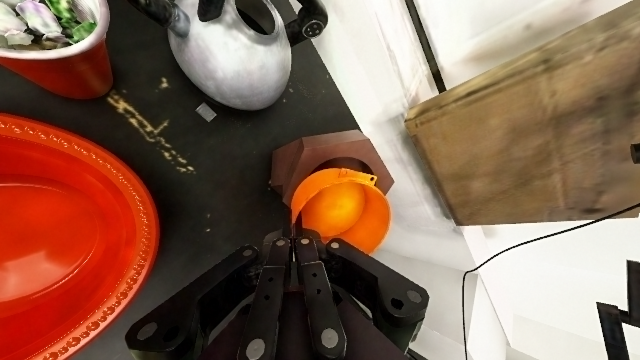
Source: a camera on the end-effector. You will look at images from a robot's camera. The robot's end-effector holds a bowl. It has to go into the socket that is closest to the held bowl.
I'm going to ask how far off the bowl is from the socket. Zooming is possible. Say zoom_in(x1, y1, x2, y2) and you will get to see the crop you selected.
zoom_in(220, 110, 410, 300)
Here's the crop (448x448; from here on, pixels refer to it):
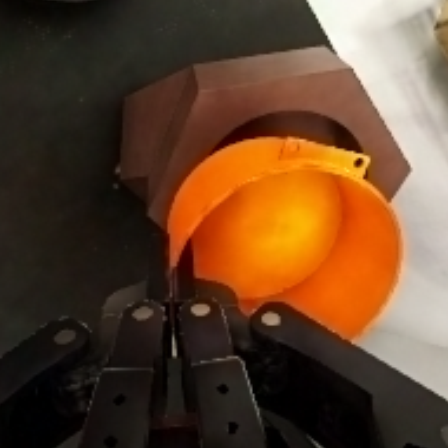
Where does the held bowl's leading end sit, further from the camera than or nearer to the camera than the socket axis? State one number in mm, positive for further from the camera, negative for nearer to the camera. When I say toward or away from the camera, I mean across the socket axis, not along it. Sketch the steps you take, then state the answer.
Leading end at (258, 222), socket at (283, 192)
Gap along the axis ≈ 26.6 mm
Pushed straight in, it lands at (247, 190)
Its miss has a component of 15.0 px nearer to the camera
Scale that way ≈ 1.69 px/mm
Offset = 15.0 / 1.69 = 8.9 mm
So: -8.9
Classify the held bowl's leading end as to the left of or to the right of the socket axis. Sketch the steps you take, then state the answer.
Leading end at (258, 222), socket at (283, 192)
Gap along the axis ≈ 26.6 mm
Pushed straight in, it lands at (247, 190)
Its miss has a component of 32.2 px to the left
Scale that way ≈ 2.05 px/mm
Offset = 32.2 / 2.05 = 15.7 mm
So: left
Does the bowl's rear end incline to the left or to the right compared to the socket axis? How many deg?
right, 6°
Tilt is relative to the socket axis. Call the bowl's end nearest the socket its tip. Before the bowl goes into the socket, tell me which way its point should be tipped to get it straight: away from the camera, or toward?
Toward
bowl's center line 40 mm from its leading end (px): (288, 276)
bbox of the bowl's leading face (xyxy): [170, 138, 340, 296]
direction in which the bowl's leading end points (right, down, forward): [-0.21, -0.35, 0.91]
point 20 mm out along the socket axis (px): (294, 215)
